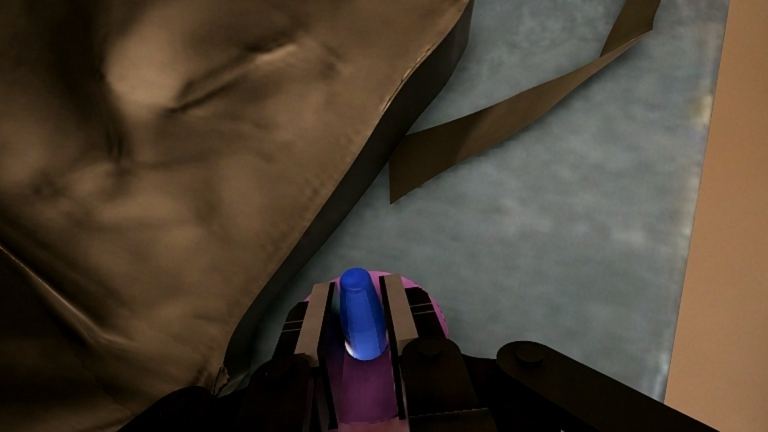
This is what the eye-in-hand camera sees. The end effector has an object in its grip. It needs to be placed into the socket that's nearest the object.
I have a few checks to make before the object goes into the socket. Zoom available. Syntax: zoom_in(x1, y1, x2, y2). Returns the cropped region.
zoom_in(270, 230, 450, 410)
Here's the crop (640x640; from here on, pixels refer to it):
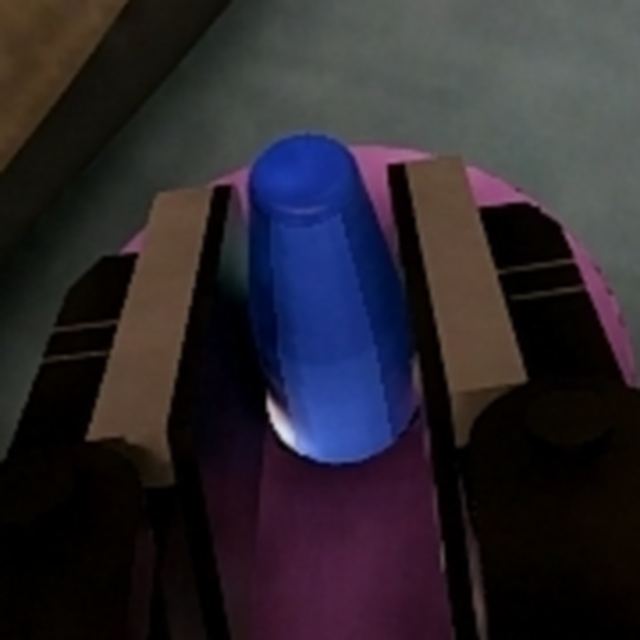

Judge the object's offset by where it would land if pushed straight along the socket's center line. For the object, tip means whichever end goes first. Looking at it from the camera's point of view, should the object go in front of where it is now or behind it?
behind

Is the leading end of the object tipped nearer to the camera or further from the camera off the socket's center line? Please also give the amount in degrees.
0°
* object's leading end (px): (343, 393)
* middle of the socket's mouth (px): (338, 371)
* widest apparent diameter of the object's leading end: 153 px
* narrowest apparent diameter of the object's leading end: 136 px
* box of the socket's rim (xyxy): [244, 289, 433, 462]
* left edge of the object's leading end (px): (268, 410)
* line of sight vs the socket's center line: 31°
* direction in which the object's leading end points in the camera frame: [0.07, 0.75, 0.66]
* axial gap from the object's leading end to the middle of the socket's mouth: 2.6 mm
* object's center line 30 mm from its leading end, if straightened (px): (306, 201)
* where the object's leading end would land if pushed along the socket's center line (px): (346, 407)
